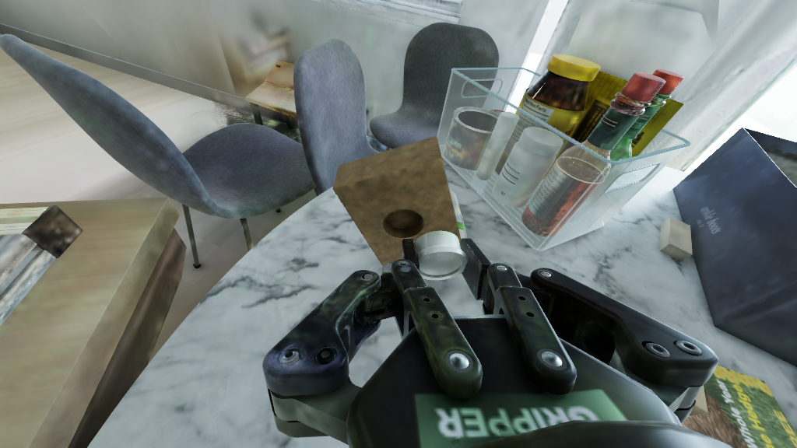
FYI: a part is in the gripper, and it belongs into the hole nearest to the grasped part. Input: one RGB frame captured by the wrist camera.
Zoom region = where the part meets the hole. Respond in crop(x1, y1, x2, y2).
crop(320, 140, 500, 320)
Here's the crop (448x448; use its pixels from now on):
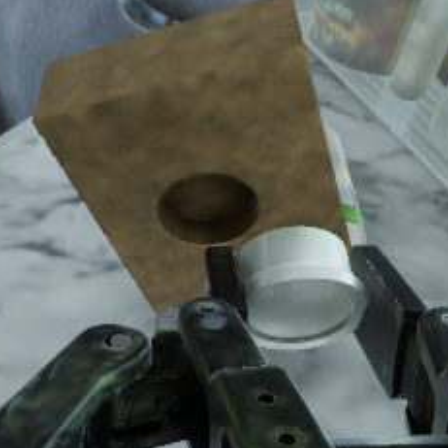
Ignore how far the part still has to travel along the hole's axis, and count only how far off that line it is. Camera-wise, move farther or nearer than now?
Farther
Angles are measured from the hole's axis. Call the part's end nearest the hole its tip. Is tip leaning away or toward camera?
toward
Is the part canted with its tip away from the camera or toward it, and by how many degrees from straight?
Tip toward the camera, 4.7°
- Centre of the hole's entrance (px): [207, 210]
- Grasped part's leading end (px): [290, 260]
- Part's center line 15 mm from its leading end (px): [298, 310]
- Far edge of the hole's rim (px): [212, 244]
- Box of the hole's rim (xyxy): [156, 173, 259, 244]
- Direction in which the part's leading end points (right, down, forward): [-0.03, -0.77, 0.64]
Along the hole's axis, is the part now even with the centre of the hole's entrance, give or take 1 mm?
No
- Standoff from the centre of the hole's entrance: 28 mm
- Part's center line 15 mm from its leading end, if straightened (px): [297, 307]
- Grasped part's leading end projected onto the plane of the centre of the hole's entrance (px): [279, 185]
